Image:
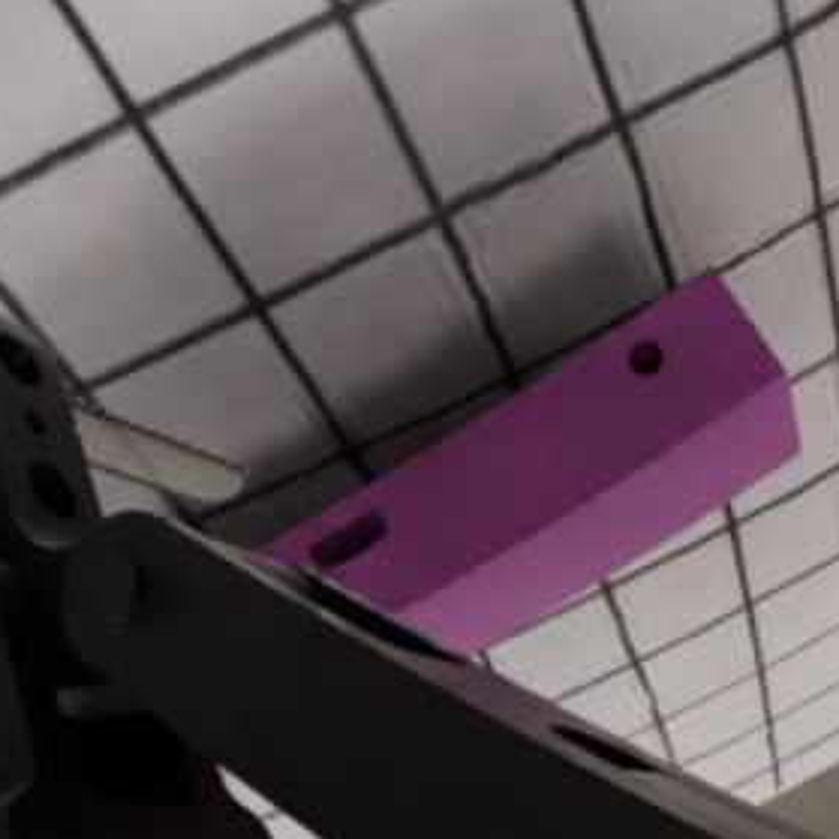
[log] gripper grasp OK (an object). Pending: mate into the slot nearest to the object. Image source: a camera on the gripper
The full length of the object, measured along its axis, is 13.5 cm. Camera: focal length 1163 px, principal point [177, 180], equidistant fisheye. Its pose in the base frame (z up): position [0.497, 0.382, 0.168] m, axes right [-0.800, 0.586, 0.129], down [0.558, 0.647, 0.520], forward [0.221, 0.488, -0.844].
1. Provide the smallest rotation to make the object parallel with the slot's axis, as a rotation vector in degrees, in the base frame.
[-1, -2, -5]
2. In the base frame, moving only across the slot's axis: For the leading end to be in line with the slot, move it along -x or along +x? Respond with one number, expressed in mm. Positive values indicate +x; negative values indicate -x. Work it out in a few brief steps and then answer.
Move down in the image ≈ -1.1 mm, along [0.81, 0.18, 0.56]
Move farther from the camera ≈ -10.3 mm, along [0.59, -0.24, -0.77]
x: -1.1 × 0.81 + -10.3 × 0.59 = -7.0 mm
Answer: -7.0
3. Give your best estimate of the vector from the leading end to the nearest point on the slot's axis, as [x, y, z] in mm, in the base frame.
[-7.0, 2.3, 7.3]
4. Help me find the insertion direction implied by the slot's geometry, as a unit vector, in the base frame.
[0.00, 0.95, -0.30]
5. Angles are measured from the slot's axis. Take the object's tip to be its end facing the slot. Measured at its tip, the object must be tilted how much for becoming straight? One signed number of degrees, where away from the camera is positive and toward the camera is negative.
+4°
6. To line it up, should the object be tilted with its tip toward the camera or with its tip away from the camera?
Tilt it 4° with its tip away from the camera.
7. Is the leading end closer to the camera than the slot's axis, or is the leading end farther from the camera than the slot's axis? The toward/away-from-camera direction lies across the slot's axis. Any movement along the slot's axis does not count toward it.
Farther
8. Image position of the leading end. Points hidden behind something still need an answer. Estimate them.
[235, 491]
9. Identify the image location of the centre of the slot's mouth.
[348, 541]
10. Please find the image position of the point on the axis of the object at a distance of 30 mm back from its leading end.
[113, 445]
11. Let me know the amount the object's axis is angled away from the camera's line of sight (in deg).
37°
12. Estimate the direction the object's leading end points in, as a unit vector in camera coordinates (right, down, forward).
[0.60, 0.41, 0.69]
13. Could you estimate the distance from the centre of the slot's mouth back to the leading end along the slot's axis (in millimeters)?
22.9 mm
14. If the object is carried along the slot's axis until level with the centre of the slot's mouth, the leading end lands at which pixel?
[298, 523]
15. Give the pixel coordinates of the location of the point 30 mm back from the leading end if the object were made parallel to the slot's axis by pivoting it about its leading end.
[130, 437]
